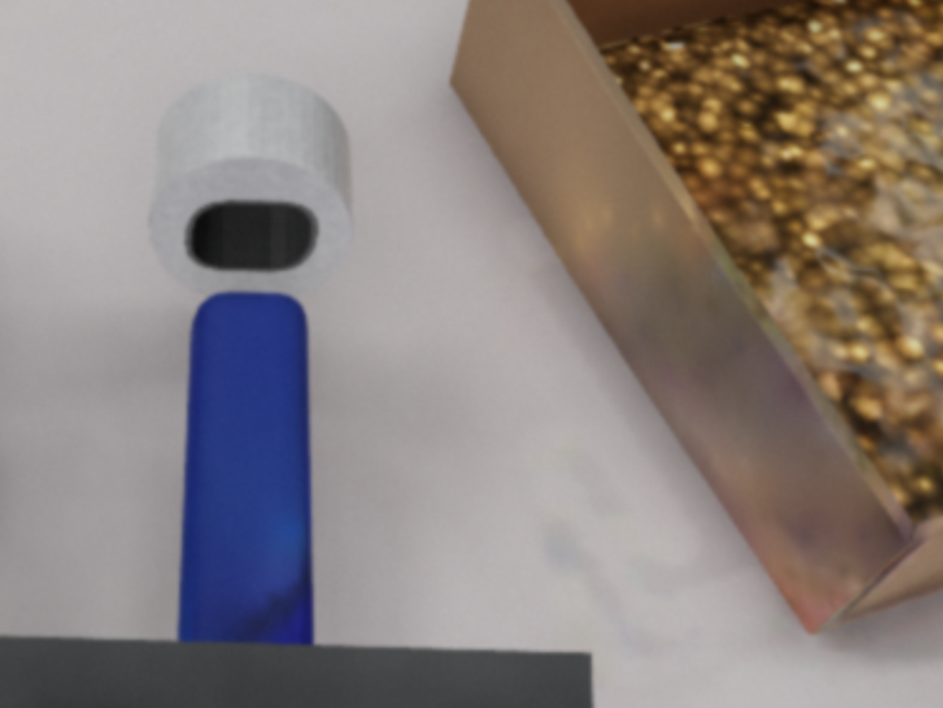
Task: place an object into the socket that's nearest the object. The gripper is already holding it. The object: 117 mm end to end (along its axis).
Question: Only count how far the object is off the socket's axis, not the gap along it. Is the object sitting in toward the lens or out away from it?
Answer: out
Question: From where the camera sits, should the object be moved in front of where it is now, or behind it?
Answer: in front
